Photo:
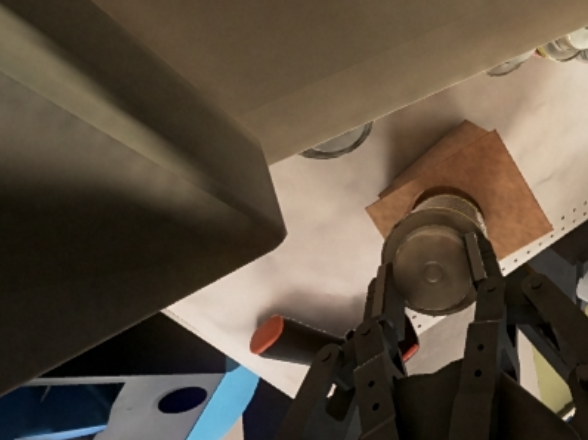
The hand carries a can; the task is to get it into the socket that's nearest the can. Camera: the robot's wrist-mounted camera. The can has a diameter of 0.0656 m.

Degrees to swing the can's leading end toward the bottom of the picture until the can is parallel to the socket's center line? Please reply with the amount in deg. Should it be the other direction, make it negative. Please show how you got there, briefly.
Leading end at (446, 233)
50 mm back along its center line: (440, 249)
If it were straight, that would be at (440, 250)
The difference has a component of 0.6 px toward the top of the picture
At about 1.45 px/mm, that's 0.6 / 1.45 = 0.4 mm
Its rear end leans asin(0.4 / 50) = 0° that way
=> 0
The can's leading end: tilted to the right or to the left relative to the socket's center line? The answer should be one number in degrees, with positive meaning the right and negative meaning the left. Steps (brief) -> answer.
Leading end at (446, 233)
50 mm back along its center line: (440, 249)
If it were straight, that would be at (440, 250)
The difference has a component of 0.7 px to the right
At about 1.48 px/mm, that's 0.7 / 1.48 = 0.5 mm
Its rear end leans asin(0.5 / 50) = 1° that way, so its leading end points to the left
=> -1
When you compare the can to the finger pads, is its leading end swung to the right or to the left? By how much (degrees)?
0 deg
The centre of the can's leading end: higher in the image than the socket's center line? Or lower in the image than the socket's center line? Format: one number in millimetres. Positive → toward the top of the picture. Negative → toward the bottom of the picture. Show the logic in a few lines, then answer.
Leading end at (446, 233), socket at (443, 227)
Gap along the axis ≈ 5.3 mm
Pushed straight in, it lands at (447, 232)
Its miss has a component of 5.1 px toward the bottom of the picture
Scale that way ≈ 1.17 px/mm
Offset = 5.1 / 1.17 = 4.4 mm
=> -4.4
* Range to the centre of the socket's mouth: 27.9 cm
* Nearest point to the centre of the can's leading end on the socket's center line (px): (443, 228)
